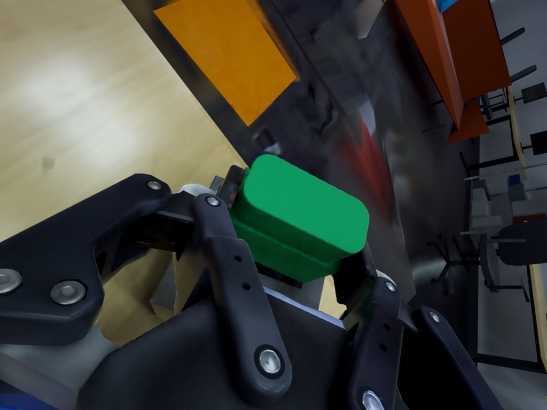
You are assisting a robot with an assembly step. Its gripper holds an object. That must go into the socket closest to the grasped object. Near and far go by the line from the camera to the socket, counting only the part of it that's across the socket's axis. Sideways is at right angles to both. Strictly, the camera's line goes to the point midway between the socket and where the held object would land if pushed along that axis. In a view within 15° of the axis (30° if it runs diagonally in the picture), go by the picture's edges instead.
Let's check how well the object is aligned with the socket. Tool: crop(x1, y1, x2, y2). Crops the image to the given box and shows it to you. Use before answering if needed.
crop(150, 120, 350, 320)
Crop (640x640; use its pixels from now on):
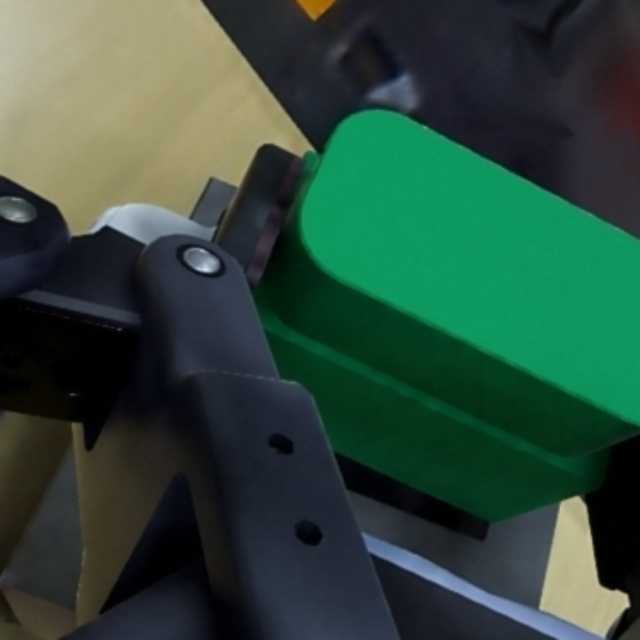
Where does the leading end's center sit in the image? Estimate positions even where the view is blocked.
(374, 382)
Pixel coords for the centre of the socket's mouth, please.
(353, 404)
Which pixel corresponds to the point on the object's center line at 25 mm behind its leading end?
(423, 341)
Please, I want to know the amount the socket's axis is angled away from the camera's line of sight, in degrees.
24°
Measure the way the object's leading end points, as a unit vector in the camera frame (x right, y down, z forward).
[-0.34, 0.38, 0.86]
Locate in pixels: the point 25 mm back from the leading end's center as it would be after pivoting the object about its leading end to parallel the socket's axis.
(409, 326)
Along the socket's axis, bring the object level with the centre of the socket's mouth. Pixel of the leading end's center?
(363, 400)
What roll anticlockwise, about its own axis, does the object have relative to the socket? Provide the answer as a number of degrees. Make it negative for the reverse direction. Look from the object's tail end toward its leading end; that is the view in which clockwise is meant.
-1
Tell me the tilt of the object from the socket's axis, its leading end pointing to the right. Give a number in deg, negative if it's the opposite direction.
-7
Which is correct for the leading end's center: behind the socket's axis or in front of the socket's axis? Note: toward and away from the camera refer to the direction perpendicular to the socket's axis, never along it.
Behind
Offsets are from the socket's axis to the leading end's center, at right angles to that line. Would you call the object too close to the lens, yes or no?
No
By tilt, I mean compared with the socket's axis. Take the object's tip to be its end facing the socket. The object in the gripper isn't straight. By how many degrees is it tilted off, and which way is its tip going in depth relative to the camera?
2°, tip away from the camera
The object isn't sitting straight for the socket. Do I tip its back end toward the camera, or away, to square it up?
Away
